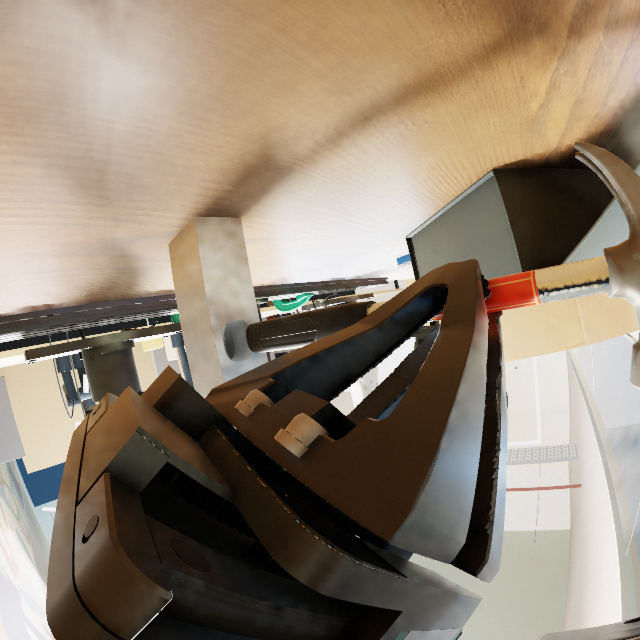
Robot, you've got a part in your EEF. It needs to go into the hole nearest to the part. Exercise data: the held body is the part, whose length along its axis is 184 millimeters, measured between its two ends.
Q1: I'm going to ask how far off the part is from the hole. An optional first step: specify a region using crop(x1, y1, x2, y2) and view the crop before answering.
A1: crop(210, 270, 350, 410)
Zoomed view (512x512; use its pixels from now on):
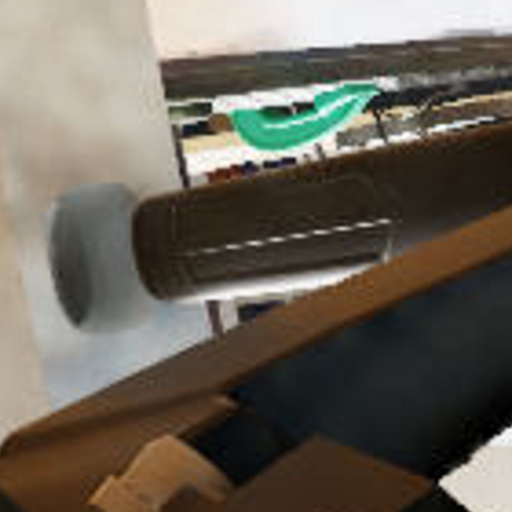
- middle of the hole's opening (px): (104, 258)
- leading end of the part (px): (157, 250)
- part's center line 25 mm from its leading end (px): (257, 233)
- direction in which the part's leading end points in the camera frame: [-0.69, 0.14, 0.71]
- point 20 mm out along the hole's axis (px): (177, 244)
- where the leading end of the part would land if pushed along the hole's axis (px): (156, 250)

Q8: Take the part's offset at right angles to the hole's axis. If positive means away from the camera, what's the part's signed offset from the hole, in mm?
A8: +9 mm
